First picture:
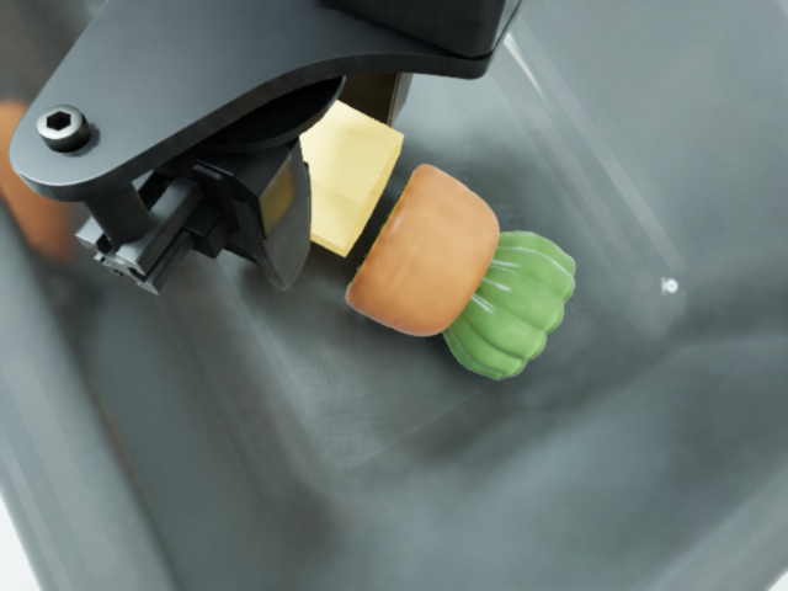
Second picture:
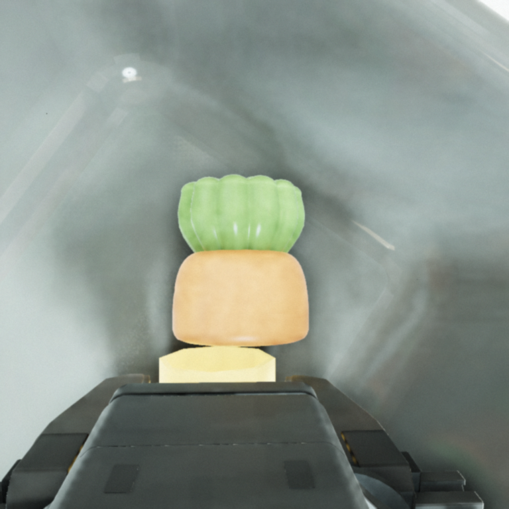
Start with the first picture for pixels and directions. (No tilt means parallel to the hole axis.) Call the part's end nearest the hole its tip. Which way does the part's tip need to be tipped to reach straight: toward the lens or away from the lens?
Away from the lens, by 4°.

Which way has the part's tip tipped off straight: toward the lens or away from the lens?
Toward the lens, by 4°.

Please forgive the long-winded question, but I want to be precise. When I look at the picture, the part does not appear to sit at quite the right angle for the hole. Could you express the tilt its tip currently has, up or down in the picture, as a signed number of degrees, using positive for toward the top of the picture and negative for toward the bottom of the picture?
+3°

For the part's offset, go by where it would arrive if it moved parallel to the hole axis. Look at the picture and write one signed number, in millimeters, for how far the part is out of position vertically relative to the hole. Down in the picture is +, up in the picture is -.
-6 mm

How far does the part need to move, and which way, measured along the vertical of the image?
6 mm toward the bottom

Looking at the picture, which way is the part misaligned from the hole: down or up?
Up

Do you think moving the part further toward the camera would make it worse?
No
